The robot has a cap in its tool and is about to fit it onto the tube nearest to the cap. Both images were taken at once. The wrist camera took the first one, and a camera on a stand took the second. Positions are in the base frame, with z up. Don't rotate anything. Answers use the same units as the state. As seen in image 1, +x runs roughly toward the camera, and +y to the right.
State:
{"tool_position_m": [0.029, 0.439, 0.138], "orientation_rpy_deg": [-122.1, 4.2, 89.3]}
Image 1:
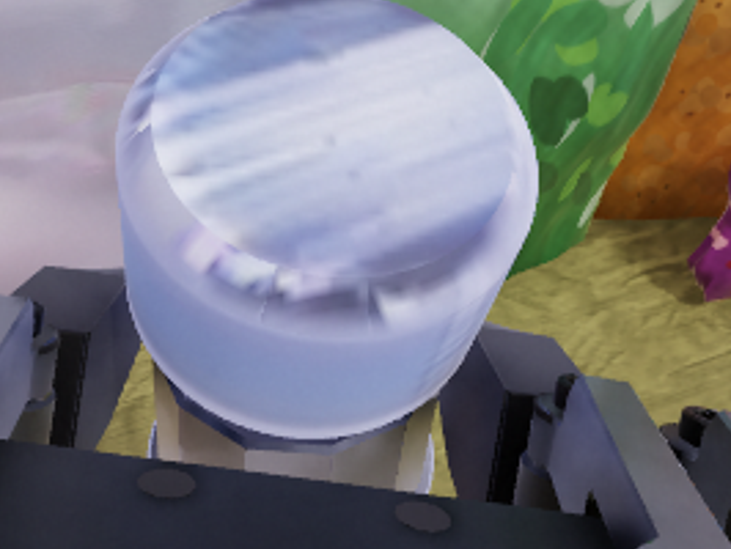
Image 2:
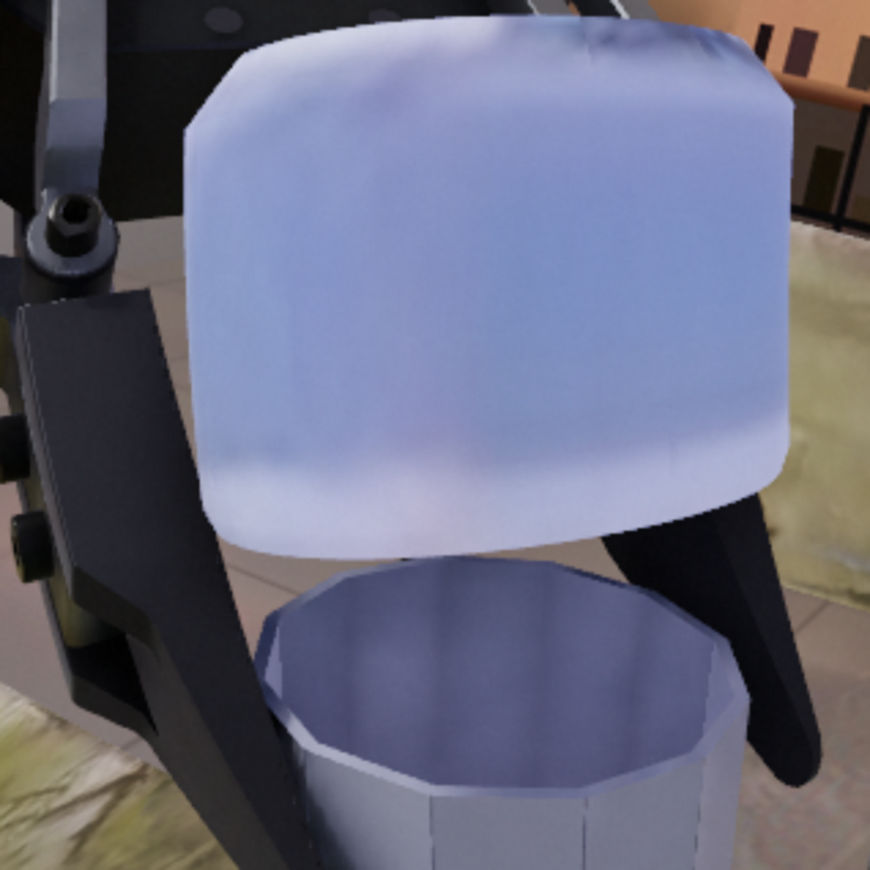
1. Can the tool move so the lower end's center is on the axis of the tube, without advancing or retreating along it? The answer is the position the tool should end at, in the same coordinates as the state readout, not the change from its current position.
[0.027, 0.439, 0.138]
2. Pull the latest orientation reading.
[-122.1, 4.2, 89.3]
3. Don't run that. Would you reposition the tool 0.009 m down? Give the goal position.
[0.029, 0.439, 0.129]
